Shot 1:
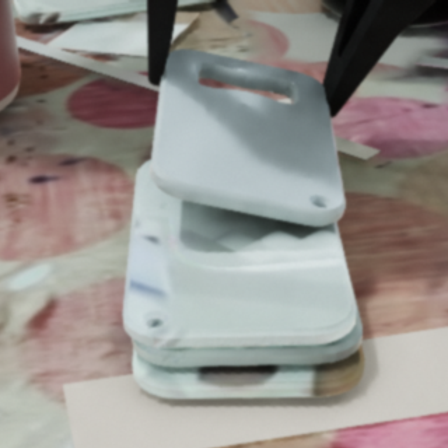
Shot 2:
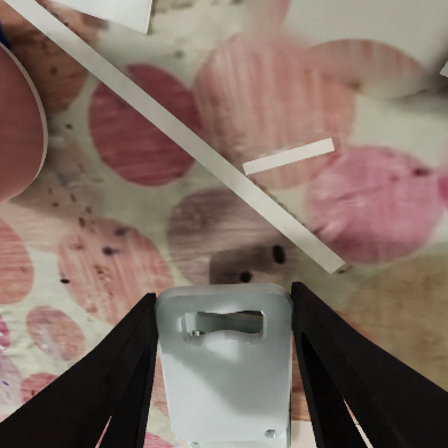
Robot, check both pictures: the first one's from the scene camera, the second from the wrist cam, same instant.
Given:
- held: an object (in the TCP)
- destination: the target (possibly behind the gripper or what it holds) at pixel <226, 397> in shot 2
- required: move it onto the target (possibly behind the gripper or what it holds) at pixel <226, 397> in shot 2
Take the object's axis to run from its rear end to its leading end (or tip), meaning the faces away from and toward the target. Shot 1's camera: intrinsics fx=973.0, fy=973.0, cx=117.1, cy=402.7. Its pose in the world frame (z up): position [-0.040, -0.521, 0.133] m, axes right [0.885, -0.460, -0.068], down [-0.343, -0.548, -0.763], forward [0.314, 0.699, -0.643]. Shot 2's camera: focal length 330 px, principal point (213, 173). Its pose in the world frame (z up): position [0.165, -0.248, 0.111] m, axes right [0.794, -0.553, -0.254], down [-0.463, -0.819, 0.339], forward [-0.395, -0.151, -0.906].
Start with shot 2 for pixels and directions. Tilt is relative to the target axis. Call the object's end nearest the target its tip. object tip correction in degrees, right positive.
14
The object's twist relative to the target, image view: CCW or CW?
CW
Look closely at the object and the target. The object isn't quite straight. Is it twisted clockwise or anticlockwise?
clockwise
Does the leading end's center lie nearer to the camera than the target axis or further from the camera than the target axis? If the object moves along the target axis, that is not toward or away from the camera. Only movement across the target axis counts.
nearer
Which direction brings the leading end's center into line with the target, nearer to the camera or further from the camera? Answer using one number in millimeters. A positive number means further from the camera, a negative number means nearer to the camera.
+29.8
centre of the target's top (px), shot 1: (233, 228)
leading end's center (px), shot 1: (243, 136)
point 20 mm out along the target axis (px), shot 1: (233, 149)
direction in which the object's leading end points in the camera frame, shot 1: [-0.18, 0.72, 0.67]
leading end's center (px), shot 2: (226, 364)
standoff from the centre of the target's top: 9.0 mm
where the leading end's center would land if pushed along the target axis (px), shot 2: (231, 344)
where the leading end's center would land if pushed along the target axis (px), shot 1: (243, 169)
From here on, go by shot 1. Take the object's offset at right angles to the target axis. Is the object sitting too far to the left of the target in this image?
No
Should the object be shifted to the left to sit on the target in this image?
Yes
